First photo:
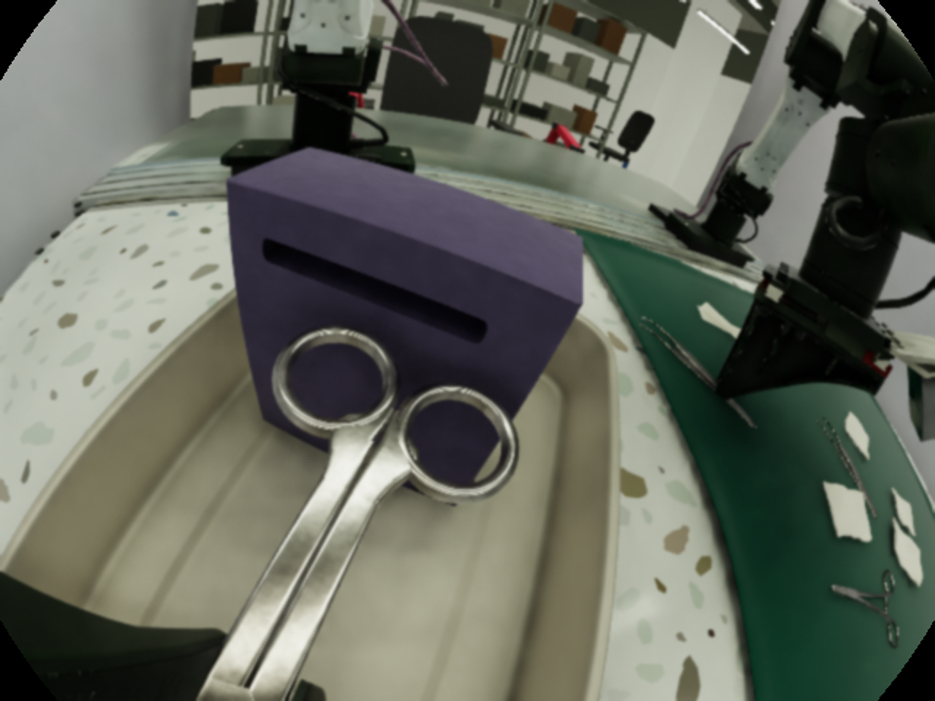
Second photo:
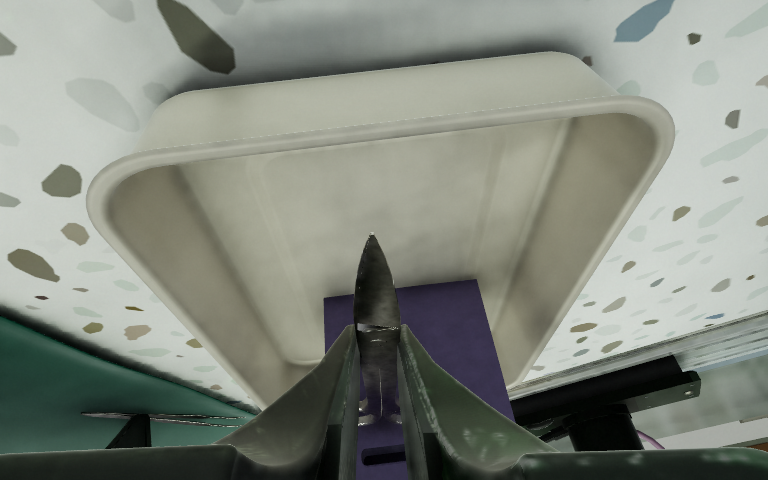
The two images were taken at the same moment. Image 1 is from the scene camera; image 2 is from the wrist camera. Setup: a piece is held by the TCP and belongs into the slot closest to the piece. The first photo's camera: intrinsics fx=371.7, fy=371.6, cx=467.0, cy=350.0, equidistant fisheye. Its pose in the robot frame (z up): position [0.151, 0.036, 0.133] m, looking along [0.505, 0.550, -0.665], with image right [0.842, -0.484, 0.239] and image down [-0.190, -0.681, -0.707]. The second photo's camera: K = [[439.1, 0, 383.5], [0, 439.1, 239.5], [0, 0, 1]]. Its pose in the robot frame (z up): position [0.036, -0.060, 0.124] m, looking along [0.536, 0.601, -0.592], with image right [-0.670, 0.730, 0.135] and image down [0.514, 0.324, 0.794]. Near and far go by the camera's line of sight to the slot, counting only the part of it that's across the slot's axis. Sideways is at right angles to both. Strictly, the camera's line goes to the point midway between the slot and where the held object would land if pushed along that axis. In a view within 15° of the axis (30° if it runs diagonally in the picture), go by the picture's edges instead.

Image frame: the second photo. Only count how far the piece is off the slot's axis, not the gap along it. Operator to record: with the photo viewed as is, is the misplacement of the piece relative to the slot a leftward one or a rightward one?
Leftward

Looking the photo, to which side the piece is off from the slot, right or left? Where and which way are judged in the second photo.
Left

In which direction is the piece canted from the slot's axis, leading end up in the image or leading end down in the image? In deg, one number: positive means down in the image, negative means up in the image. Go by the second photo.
0

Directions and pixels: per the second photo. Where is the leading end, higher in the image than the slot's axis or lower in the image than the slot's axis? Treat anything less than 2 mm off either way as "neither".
Higher

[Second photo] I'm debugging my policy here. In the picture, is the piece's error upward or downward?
Upward

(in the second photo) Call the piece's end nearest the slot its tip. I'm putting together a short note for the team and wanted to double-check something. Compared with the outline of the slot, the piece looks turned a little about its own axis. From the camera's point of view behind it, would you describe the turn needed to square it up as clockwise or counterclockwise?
Counterclockwise

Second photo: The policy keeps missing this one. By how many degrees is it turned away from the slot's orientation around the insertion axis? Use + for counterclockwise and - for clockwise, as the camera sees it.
-5°
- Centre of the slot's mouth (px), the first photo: (362, 286)
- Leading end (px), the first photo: (422, 364)
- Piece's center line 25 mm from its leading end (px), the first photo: (373, 449)
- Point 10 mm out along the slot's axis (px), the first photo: (338, 310)
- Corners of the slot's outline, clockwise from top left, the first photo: (261, 236), (490, 322), (481, 346), (262, 259)
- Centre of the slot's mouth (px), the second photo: (426, 449)
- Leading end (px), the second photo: (382, 422)
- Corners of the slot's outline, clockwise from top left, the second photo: (360, 449), (489, 433), (493, 449), (361, 466)
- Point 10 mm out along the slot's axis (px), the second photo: (427, 444)
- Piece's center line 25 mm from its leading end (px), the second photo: (381, 406)
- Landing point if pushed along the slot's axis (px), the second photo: (382, 424)
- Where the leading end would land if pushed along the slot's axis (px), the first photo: (426, 357)
